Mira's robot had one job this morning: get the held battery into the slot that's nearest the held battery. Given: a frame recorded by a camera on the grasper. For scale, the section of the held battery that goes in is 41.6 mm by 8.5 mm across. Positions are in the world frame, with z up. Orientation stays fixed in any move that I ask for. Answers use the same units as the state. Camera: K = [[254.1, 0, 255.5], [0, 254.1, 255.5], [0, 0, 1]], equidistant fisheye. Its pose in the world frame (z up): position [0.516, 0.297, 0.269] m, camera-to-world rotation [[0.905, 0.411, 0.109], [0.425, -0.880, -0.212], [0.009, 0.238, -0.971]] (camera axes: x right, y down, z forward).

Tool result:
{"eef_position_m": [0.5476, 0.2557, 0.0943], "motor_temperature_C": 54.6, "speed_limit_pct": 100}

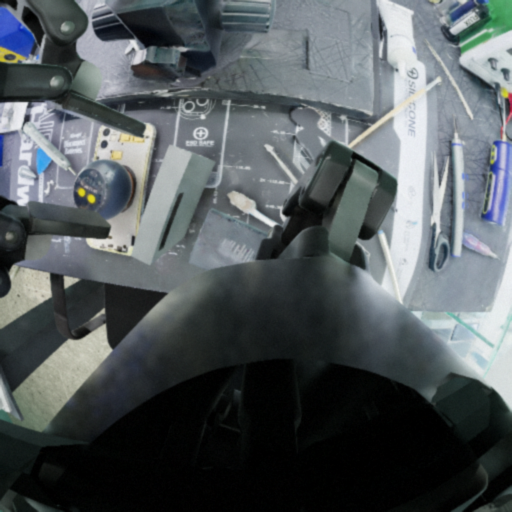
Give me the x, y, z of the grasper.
[0.5476, 0.2557, 0.0943]
